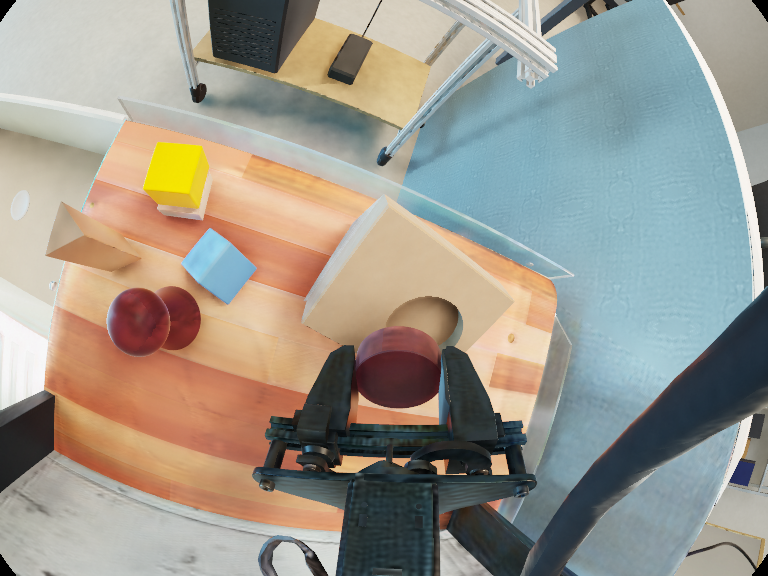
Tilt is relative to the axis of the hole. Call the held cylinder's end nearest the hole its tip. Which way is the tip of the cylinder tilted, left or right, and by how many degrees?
Right, 8 degrees

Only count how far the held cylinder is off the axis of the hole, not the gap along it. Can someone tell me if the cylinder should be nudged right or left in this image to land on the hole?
It should be nudged right.

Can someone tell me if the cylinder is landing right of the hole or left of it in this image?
It's landing left of it.

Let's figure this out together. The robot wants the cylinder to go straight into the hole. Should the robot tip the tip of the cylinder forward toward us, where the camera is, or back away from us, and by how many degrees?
Back away from us, 3 degrees.

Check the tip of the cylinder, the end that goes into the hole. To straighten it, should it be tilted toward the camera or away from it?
Away from it

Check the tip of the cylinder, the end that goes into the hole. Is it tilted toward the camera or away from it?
Toward the camera
